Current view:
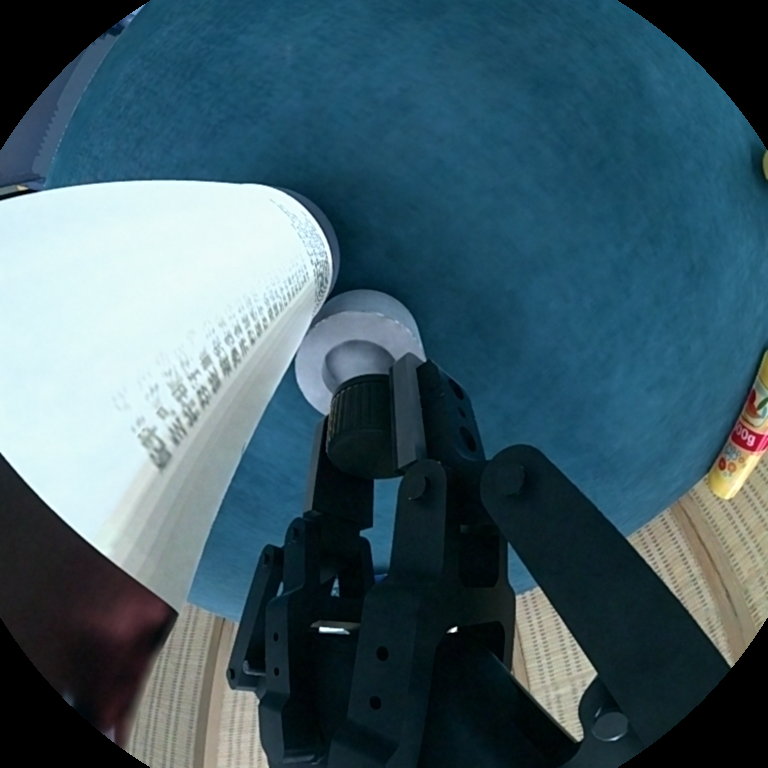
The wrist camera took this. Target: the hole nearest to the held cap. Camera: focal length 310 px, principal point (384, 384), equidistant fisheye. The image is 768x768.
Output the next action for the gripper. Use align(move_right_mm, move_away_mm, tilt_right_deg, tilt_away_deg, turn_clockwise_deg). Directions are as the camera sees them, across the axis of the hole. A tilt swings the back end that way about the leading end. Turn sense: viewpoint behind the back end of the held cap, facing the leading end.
align(-7.1, 5.2, -2, -12, 0)
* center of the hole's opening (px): (360, 374)
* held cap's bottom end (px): (377, 406)
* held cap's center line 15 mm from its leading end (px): (377, 444)
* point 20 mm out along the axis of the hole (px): (356, 403)
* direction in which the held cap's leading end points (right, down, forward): [-0.02, -0.70, 0.71]
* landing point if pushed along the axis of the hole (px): (378, 364)
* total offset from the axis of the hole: 8.8 mm
